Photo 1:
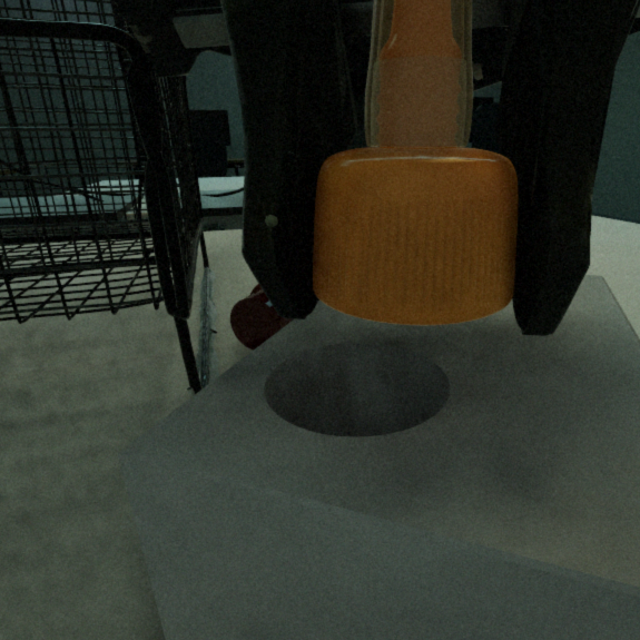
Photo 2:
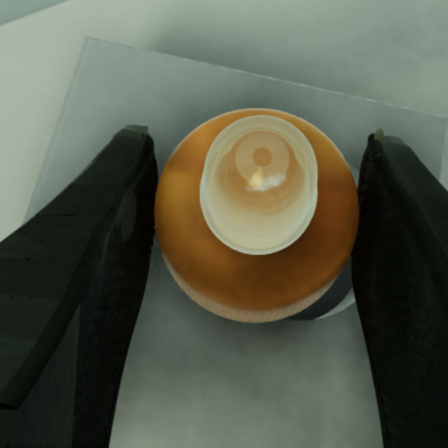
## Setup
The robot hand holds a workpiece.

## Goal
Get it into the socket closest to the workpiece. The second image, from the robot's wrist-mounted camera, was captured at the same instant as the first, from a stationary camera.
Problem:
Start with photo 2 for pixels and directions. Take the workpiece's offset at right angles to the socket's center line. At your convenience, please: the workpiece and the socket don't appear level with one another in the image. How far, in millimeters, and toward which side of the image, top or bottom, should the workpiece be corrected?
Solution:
Toward the top, 1.1 mm

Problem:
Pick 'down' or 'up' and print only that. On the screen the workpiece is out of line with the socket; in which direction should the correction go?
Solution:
up

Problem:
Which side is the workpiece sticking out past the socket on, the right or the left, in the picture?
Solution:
left

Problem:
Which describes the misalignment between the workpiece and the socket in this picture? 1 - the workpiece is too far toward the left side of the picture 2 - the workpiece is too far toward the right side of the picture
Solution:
1

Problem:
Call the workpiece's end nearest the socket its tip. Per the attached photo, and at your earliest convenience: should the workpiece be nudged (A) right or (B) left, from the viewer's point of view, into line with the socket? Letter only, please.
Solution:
A
